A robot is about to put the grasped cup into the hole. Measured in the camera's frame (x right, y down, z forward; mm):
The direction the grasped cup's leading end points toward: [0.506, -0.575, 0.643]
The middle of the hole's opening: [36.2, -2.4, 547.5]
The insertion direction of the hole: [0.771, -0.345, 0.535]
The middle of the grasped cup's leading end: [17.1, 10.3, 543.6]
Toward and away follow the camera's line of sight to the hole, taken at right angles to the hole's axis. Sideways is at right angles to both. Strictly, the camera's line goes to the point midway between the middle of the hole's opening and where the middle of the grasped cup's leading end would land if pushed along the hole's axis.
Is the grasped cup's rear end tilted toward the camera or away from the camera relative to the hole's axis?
Toward
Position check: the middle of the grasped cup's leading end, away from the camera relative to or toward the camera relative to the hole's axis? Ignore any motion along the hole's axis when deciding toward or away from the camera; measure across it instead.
Away
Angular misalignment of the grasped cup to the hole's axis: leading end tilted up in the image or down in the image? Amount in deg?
Up, 19°
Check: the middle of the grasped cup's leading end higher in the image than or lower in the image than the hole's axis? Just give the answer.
Lower
